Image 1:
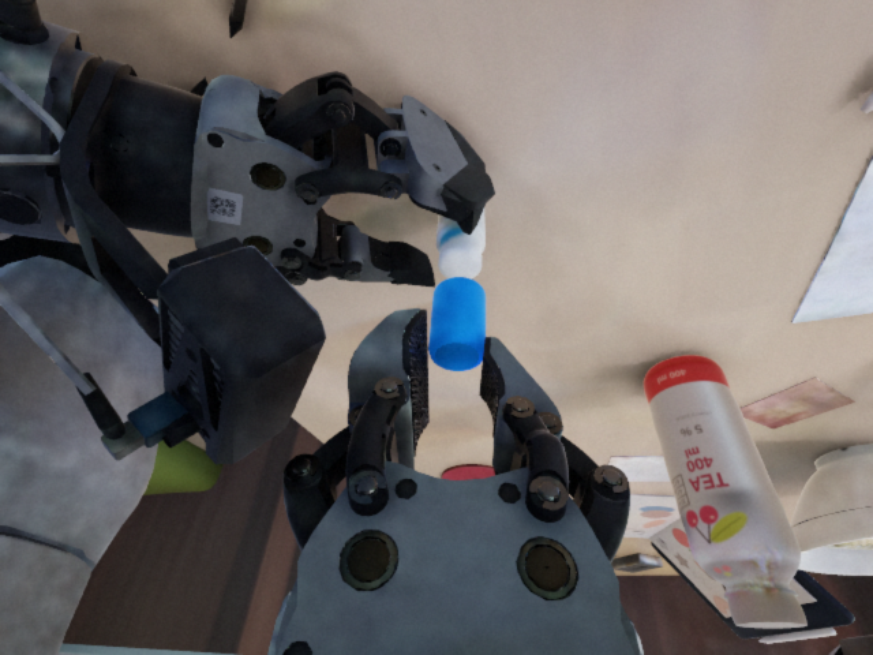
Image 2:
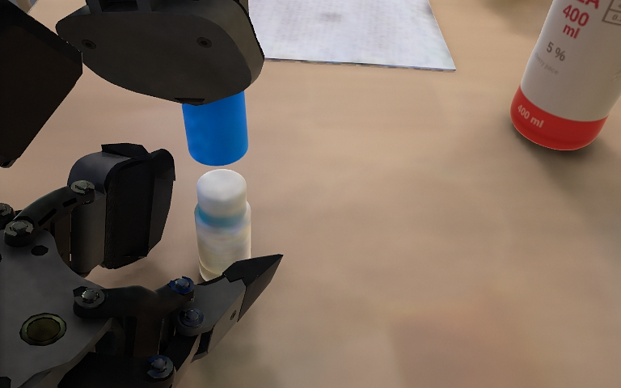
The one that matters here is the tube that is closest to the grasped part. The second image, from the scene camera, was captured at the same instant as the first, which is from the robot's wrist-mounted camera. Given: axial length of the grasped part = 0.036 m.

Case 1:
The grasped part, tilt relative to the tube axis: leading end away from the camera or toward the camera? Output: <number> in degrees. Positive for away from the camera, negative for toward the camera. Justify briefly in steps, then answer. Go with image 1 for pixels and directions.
If it were straight, the grasped part would be seen about 47° from end-on
It's seen about 44° from end-on
Its tail end leans 47 - 44 = 3° toward the camera, so its leading end points away from the camera
Final answer: +3
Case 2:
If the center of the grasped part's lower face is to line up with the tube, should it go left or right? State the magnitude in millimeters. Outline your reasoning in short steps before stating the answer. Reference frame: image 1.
Leading end at (459, 296), tube at (459, 267)
Gap along the axis ≈ 20.9 mm
Pushed straight on, it lands at (460, 266)
Its miss has a component of 0.3 px right
Scale that way ≈ 2.0 px/mm
Offset = 0.3 / 2.0 = 0.2 mm
Final answer: 0.2 mm left
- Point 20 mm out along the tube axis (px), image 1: (459, 296)
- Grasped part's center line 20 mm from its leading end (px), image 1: (458, 328)
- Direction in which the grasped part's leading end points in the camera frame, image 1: [0.06, -0.74, 0.67]
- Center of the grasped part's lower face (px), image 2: (218, 146)
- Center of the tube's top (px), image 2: (221, 183)
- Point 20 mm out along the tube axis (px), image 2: (219, 148)
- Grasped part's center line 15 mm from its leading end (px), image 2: (215, 117)
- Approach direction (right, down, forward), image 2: [-0.08, 0.71, 0.69]
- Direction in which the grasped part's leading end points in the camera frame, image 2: [-0.03, 0.72, 0.69]
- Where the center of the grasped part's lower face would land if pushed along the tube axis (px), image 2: (220, 183)
